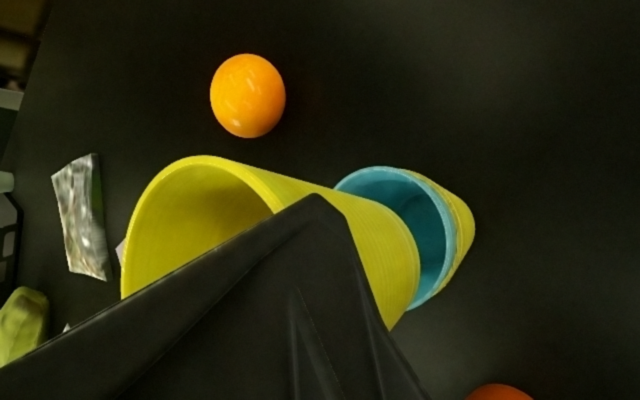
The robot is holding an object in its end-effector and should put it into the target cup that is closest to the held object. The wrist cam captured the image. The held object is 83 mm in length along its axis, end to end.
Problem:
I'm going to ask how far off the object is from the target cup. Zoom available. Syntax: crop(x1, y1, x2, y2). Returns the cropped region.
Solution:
crop(220, 30, 540, 350)
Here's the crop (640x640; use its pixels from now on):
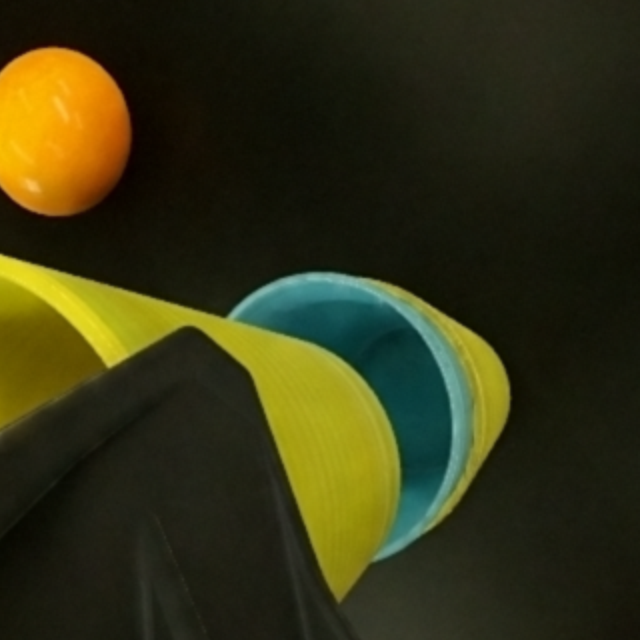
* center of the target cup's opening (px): (312, 419)
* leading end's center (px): (280, 462)
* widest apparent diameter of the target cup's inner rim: 280 px
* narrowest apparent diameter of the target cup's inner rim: 246 px
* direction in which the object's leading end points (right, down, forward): [0.59, -0.01, 0.81]
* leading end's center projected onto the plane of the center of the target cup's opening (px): (348, 442)
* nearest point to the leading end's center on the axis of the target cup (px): (241, 434)
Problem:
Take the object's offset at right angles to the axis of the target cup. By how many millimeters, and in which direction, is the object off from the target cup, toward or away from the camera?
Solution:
8.2 mm toward the camera
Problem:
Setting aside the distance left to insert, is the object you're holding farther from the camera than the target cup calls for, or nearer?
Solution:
Nearer
